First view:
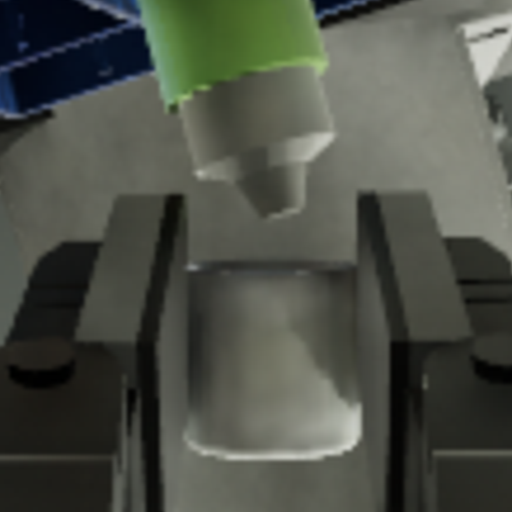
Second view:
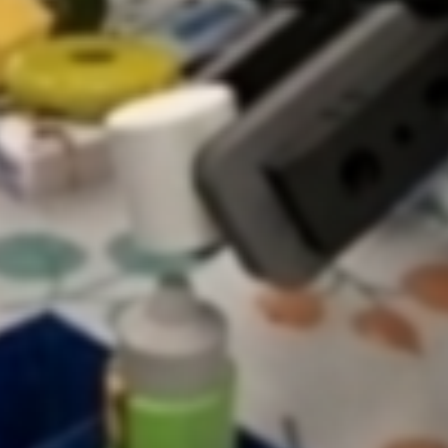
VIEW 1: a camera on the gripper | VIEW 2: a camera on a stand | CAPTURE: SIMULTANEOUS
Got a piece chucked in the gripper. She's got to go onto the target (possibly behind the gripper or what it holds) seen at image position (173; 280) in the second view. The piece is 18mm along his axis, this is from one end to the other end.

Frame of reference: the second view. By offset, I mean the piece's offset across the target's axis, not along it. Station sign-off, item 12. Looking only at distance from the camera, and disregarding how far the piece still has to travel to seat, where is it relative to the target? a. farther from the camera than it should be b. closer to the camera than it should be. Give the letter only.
a

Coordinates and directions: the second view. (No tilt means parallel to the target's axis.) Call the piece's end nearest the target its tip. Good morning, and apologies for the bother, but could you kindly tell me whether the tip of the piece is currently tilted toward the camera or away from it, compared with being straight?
Toward

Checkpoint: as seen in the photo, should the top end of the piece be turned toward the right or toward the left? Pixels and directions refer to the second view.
right

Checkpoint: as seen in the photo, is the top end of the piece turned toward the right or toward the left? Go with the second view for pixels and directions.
left

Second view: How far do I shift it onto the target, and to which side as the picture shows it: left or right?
3.2 mm to the left

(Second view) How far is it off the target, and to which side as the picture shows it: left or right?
3.2 mm to the right

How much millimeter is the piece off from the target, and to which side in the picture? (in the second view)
3.2 mm to the right
